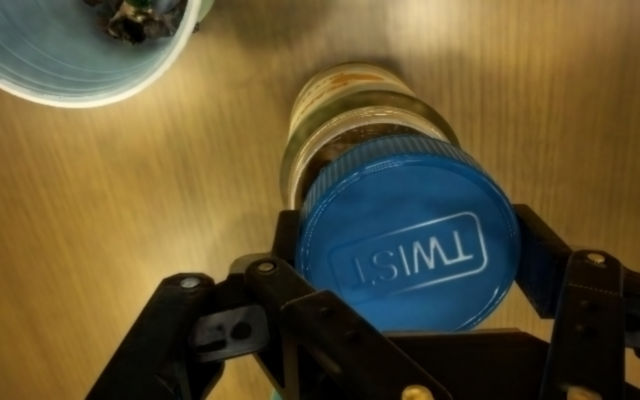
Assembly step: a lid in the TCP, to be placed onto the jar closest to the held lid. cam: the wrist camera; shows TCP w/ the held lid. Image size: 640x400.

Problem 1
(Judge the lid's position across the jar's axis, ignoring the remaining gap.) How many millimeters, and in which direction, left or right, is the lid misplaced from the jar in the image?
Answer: 3.8 mm, right
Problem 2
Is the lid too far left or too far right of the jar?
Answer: right
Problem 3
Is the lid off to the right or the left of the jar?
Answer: It's off to the right.
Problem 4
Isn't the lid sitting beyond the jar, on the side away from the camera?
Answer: Yes
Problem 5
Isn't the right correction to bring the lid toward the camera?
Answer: Yes
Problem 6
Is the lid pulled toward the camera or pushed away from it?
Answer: pushed
